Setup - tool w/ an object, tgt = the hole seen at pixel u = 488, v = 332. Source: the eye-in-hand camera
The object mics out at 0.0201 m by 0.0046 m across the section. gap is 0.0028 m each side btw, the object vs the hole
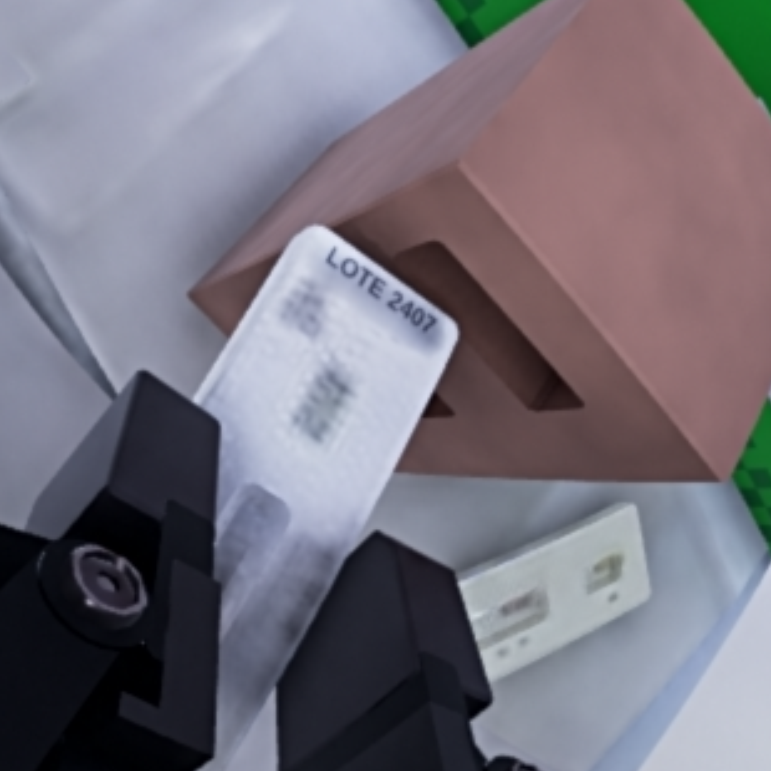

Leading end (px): [382, 278]
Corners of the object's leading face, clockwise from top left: [297, 229], [314, 216], [465, 326], [443, 334]
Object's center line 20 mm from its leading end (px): [291, 441]
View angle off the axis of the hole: 62°
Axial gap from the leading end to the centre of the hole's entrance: 3 mm
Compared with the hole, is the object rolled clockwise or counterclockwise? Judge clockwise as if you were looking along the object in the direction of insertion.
Counterclockwise
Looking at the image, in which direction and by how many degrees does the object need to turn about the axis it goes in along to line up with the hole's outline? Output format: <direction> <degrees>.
clockwise 4
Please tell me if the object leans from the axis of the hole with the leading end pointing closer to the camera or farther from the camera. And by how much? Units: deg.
1° closer
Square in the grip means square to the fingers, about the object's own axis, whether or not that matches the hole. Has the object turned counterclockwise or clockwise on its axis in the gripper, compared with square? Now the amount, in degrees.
6° counterclockwise
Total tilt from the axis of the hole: 10°
